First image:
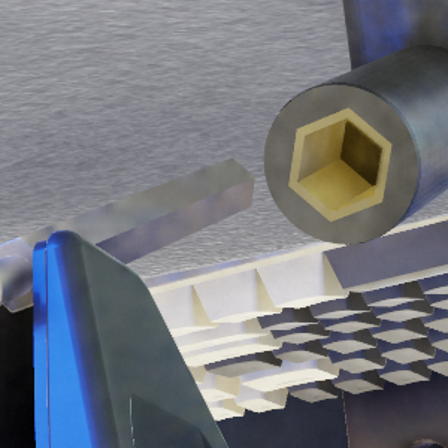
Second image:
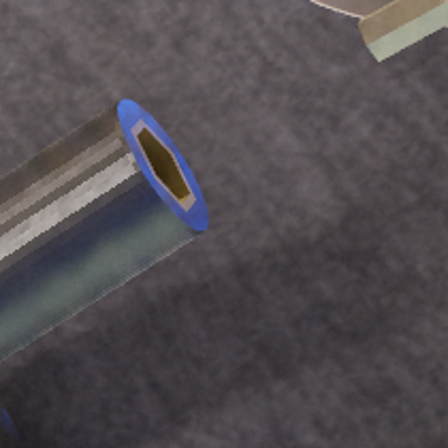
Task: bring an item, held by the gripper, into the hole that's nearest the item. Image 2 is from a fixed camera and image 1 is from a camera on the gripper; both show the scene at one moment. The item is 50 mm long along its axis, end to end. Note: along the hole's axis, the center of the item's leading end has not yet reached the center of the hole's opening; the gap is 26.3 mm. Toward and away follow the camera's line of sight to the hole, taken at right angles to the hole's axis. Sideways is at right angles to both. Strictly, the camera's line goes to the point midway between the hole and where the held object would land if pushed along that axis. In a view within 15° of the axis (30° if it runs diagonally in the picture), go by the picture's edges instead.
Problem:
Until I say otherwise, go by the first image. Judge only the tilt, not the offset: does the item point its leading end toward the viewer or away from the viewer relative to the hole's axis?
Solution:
away
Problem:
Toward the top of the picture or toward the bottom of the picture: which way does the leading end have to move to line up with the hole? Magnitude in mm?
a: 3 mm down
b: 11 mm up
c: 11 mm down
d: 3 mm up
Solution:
a
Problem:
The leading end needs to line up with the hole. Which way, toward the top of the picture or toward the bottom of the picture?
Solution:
down
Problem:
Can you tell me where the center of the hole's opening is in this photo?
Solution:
[339, 165]
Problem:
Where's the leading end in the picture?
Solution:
[229, 186]
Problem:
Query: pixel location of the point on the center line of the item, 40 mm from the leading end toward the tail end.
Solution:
[43, 264]
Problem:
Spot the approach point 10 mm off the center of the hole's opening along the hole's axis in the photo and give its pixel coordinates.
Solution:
[307, 183]
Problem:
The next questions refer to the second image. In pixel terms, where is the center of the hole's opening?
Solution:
[163, 165]
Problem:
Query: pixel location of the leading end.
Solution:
[369, 40]
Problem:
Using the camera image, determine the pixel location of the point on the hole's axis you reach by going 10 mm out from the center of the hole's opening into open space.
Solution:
[237, 117]
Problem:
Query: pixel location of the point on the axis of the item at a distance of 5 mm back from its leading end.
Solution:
[408, 19]
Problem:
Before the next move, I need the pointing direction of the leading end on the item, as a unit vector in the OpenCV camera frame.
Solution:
[-0.86, 0.45, 0.26]
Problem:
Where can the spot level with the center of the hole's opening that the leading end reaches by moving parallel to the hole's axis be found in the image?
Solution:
[173, 166]
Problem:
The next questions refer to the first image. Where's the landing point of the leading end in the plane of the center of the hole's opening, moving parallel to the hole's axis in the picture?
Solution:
[323, 139]
